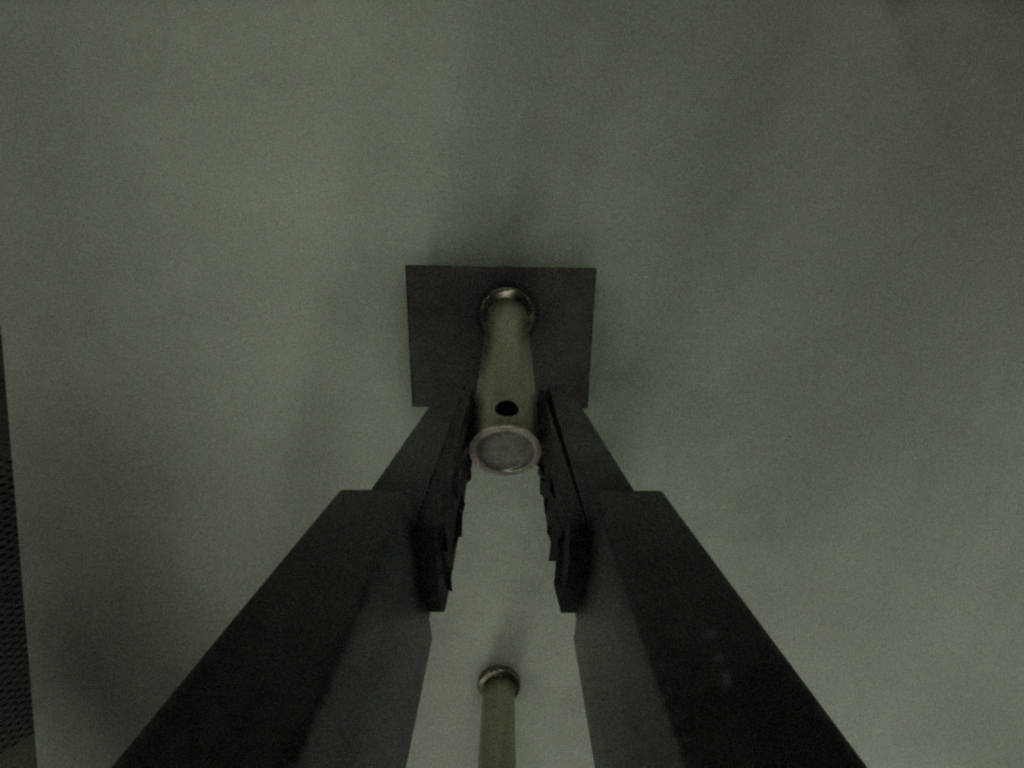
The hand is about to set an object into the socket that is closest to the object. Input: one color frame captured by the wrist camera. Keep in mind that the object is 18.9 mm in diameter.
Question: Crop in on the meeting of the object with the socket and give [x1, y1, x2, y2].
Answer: [260, 110, 660, 510]
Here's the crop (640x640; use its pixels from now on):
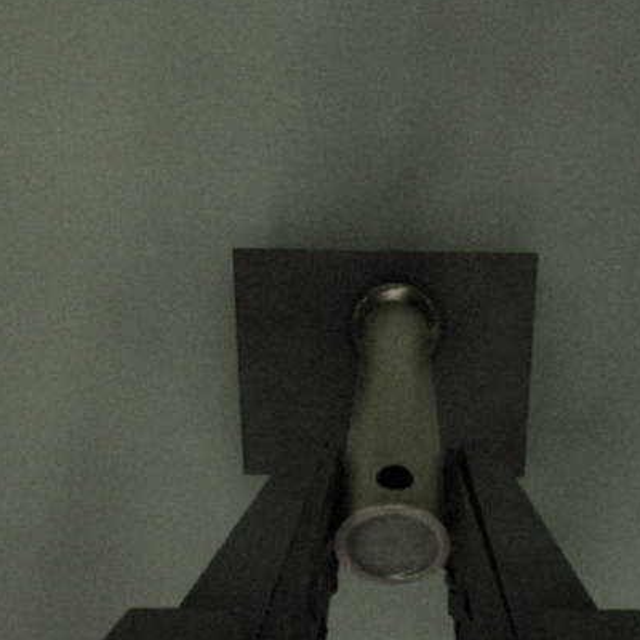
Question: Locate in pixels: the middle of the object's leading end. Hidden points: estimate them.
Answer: (395, 325)
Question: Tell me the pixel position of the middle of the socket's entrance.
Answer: (396, 327)
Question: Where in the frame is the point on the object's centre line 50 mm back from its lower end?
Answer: (394, 473)
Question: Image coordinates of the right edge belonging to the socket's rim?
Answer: (440, 327)
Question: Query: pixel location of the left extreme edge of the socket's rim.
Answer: (352, 327)
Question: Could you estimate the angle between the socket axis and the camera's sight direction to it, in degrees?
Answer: 1.5 degrees
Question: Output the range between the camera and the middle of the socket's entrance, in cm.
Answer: 12.4 cm
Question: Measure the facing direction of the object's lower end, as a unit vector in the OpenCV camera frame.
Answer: [-0.01, -0.59, 0.81]
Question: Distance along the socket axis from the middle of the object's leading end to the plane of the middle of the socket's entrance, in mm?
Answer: Hard to tell from nearly end-on: roughly 10 to 23 mm. A side view would help.
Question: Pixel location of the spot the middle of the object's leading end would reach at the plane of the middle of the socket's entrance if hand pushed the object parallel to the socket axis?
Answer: (395, 327)
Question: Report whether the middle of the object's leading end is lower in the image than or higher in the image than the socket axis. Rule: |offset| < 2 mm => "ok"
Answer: ok
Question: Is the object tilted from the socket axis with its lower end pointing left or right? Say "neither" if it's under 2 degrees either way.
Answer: neither
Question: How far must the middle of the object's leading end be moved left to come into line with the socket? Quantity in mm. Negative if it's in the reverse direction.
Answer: -0.2
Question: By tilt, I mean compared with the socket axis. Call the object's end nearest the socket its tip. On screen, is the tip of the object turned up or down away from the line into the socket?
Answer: up
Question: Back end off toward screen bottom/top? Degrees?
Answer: Toward screen bottom, 24.7°
